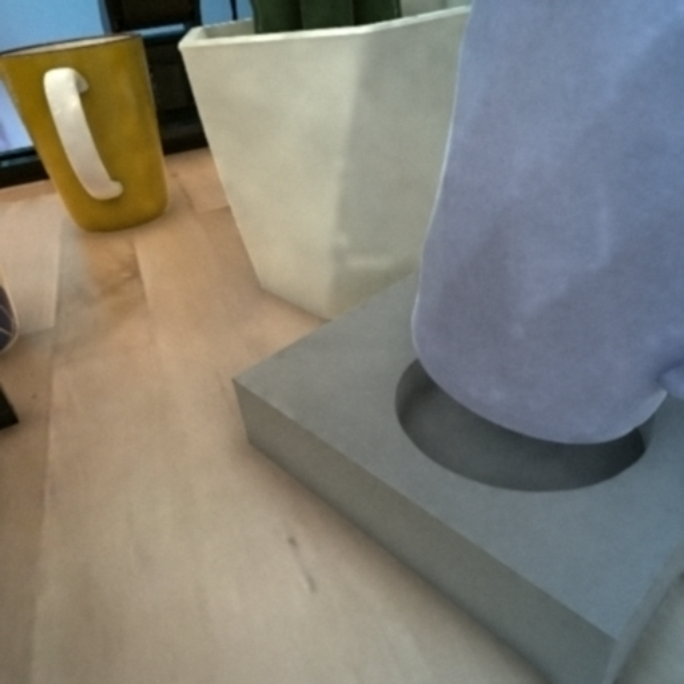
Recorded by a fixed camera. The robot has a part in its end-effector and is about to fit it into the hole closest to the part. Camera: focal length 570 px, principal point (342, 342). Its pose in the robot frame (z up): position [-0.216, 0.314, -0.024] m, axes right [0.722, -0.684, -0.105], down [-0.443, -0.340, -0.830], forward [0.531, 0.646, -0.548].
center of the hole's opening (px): (517, 397)
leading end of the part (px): (525, 358)
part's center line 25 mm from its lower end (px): (558, 285)
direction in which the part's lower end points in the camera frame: [-0.17, 0.80, 0.57]
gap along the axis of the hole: 10 mm
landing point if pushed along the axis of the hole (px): (523, 384)
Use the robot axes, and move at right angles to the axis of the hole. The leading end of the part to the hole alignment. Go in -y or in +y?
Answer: -y
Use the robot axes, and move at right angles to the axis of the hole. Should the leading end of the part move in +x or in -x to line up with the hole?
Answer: -x
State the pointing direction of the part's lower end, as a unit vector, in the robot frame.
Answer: [-0.17, 0.21, -0.96]
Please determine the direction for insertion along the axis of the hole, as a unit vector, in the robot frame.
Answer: [0.00, 0.00, -1.00]
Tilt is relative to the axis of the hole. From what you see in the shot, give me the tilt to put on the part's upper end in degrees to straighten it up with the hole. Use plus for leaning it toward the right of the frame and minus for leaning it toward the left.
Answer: -16°
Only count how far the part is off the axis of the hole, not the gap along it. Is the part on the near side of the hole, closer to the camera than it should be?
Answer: No
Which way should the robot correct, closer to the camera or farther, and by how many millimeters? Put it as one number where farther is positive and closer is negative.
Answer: -6 mm
